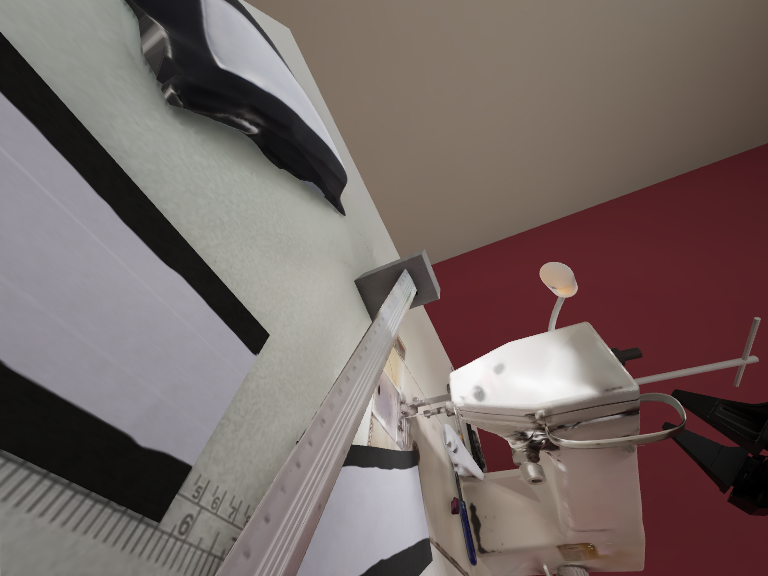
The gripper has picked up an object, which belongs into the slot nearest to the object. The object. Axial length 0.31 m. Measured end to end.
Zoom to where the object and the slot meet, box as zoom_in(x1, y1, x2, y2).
zoom_in(360, 230, 460, 330)
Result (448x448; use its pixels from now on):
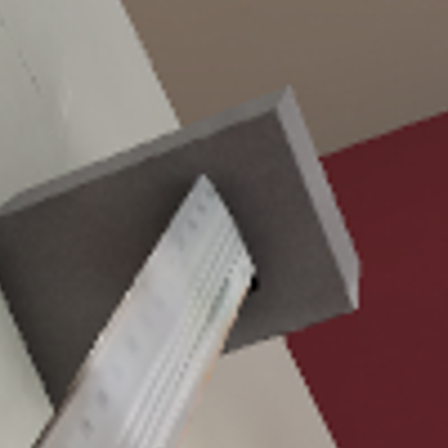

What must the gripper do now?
Swing the object's back end 4 degrees right and 9 degrees toward the top of the picture, pivoting on its leading end. Move the object 4 mm toward the bottom of the picture. Then slide it straight in.

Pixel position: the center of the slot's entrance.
[230, 235]

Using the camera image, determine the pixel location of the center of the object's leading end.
[229, 223]

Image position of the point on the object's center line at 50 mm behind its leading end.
[183, 312]

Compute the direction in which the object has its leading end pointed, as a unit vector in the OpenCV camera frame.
[0.28, -0.41, 0.87]

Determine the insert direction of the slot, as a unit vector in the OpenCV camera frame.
[0.21, -0.26, 0.94]

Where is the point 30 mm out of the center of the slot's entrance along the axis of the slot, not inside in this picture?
[215, 266]

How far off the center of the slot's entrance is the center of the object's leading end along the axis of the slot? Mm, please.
Hard to tell from this far: probably 0 to 25 mm. A closer look would settle it.

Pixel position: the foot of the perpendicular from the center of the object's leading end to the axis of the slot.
[229, 238]

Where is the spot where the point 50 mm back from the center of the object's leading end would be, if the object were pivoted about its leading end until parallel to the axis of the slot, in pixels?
[201, 278]

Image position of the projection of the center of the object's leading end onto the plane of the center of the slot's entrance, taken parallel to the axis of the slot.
[231, 220]
